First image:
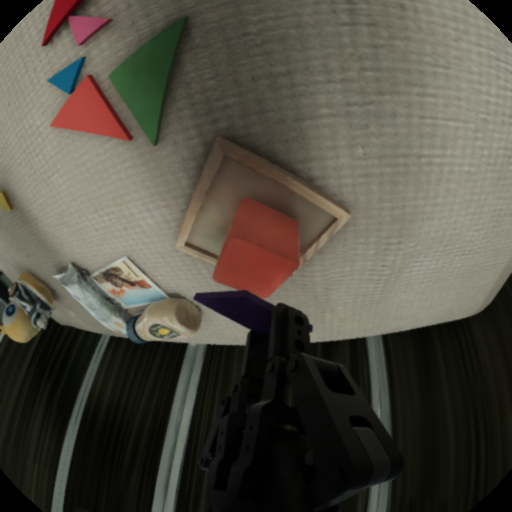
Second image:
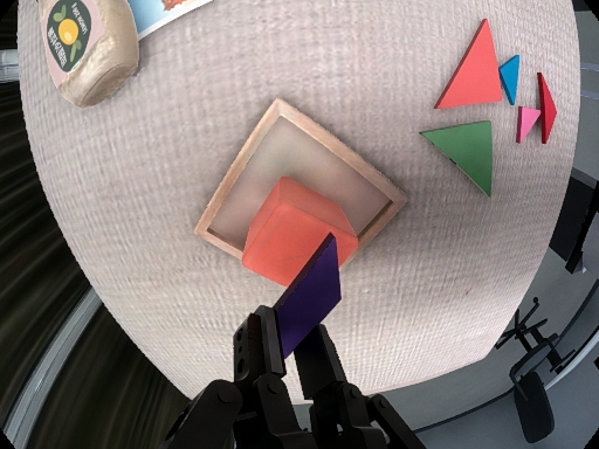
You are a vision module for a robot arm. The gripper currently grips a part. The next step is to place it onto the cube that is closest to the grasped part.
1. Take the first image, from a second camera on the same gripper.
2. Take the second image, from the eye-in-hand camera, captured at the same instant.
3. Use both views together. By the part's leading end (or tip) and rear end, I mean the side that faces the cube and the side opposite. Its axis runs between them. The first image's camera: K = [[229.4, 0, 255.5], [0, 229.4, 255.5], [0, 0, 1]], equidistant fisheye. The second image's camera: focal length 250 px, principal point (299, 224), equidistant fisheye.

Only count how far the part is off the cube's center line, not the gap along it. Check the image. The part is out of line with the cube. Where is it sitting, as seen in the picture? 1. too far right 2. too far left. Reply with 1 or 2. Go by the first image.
1
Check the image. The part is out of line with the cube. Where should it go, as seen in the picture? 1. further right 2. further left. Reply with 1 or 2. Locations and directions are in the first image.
2
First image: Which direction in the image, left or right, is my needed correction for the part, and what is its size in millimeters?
Left, 5 mm
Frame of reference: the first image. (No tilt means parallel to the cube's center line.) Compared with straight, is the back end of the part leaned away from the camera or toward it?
Toward the camera
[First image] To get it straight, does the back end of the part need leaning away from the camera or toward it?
Away from the camera
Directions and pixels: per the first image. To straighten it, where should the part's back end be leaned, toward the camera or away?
It should be leaned away from the camera.
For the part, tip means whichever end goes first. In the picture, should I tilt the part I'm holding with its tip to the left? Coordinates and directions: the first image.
Yes
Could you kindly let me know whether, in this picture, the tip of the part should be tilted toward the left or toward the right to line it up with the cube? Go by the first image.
The tip should be tilted toward the left.
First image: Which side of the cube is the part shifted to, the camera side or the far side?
The camera side, 2 mm.
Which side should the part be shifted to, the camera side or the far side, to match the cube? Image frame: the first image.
The far side, 2 mm.
